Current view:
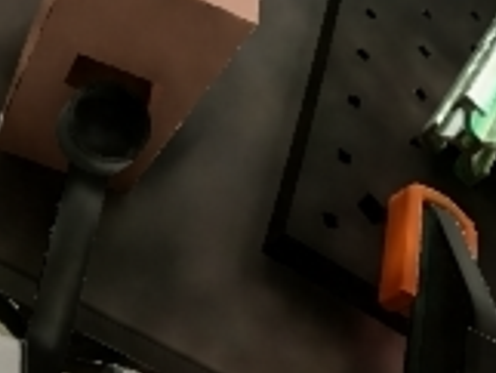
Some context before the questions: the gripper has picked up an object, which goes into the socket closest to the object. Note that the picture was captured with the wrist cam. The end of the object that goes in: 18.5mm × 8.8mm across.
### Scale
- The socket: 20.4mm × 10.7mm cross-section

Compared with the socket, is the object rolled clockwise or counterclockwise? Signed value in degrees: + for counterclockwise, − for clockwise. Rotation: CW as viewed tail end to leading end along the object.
-2.3

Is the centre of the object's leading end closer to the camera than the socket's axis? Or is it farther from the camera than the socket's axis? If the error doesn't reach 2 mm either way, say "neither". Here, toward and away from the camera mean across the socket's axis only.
neither

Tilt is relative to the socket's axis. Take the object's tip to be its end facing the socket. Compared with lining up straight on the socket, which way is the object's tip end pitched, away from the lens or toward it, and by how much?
Toward the lens, 14.7°

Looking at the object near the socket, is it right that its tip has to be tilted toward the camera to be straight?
No
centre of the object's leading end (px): (112, 89)
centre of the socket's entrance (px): (113, 84)
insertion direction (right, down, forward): [0.17, -0.88, 0.45]
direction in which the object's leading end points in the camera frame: [0.21, -0.96, 0.21]
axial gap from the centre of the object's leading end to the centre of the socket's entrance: 1.5 mm
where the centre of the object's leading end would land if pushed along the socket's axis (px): (113, 84)
